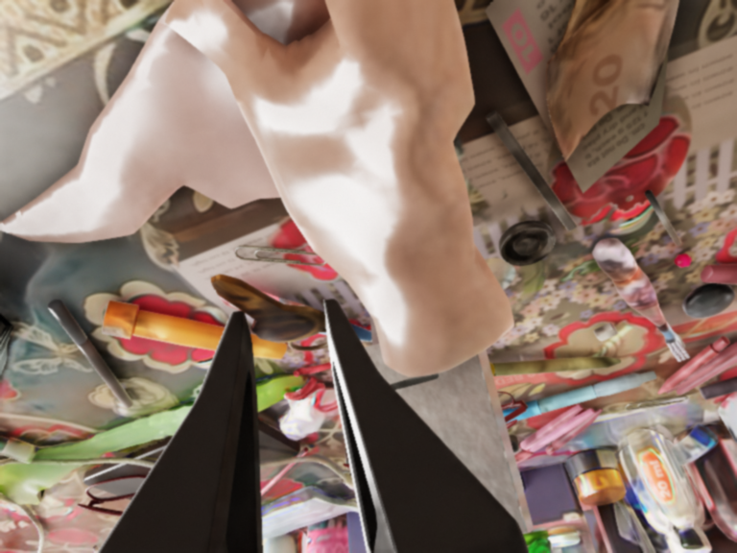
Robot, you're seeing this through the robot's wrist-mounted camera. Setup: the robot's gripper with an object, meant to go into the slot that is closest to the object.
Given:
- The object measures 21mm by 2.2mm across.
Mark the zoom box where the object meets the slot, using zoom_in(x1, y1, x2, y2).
zoom_in(160, 90, 480, 410)
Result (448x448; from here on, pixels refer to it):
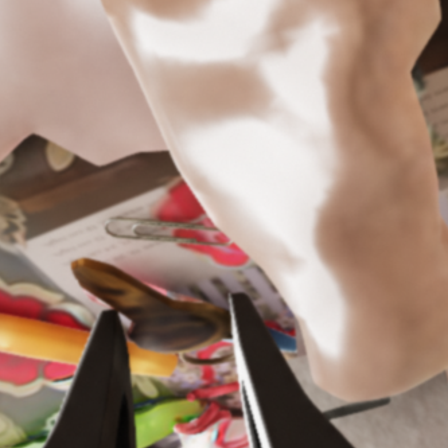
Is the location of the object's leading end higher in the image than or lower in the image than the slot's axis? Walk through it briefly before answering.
Leading end at (230, 359), slot at (355, 408)
Gap along the axis ≈ 66.3 mm
Pushed straight in, it lands at (323, 418)
Its miss has a component of 8.0 px down in the image
Scale that way ≈ 3.3 px/mm
Offset = 8.0 / 3.3 = 2.4 mm
So: lower
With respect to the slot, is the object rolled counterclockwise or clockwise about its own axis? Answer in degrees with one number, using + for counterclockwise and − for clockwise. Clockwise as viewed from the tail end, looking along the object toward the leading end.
1
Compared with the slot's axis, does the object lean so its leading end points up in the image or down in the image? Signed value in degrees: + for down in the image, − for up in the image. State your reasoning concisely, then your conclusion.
Leading end at (230, 359)
50 mm back along its center line: (97, 276)
If it were straight, that would be at (100, 275)
The difference has a component of 0.0 px up in the image
At about 5.62 px/mm, that's 0.0 / 5.62 = 0.0 mm
Its tail end leans asin(0.0 / 50) = 0° that way
So: 0
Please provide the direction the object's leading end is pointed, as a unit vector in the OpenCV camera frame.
[0.37, 0.39, 0.85]
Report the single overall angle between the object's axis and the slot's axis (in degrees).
1°
